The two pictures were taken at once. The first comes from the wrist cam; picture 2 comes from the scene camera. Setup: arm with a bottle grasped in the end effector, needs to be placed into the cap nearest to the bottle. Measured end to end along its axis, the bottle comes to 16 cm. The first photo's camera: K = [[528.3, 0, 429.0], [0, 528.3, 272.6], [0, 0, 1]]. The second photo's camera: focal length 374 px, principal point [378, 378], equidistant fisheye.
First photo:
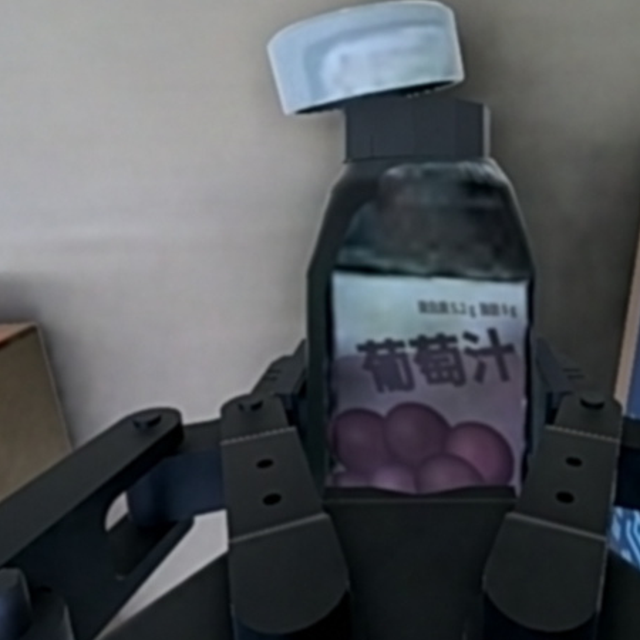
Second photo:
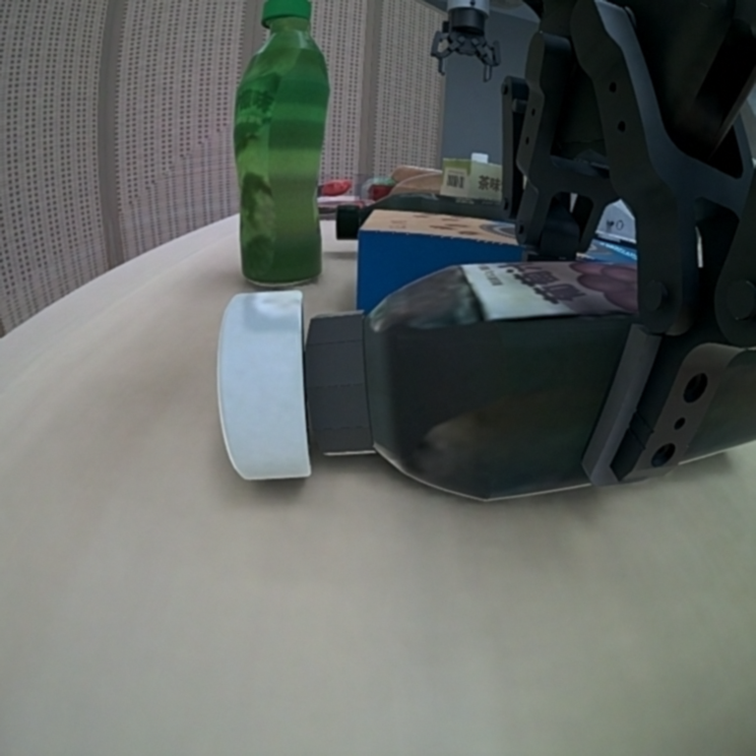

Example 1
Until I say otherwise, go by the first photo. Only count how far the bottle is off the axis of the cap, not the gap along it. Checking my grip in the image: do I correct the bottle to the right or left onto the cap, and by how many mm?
Left, 9 mm
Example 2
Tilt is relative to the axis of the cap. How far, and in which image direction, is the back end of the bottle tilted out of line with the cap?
10.4° to the left
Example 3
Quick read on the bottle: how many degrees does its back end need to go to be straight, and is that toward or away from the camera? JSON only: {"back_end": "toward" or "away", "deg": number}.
{"back_end": "away", "deg": 8.0}
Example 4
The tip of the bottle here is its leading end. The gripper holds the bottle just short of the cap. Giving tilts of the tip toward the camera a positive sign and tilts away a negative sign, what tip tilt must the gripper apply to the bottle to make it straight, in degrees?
+8.0°
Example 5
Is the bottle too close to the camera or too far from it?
Too far
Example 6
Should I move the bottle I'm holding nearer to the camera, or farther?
I should move it nearer.
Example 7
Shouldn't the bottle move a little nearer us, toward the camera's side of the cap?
Yes
